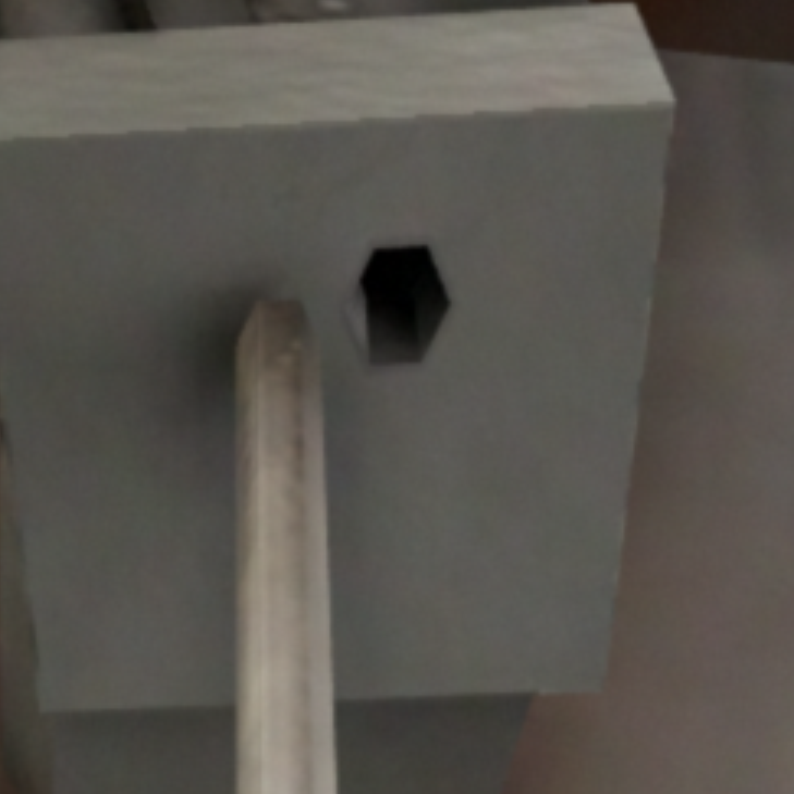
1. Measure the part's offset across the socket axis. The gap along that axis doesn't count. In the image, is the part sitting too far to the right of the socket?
No
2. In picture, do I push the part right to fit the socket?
Yes
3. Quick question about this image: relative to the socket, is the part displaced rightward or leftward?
It's displaced leftward.
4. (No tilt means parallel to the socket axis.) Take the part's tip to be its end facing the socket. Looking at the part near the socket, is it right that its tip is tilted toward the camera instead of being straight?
Yes
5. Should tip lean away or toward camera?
away
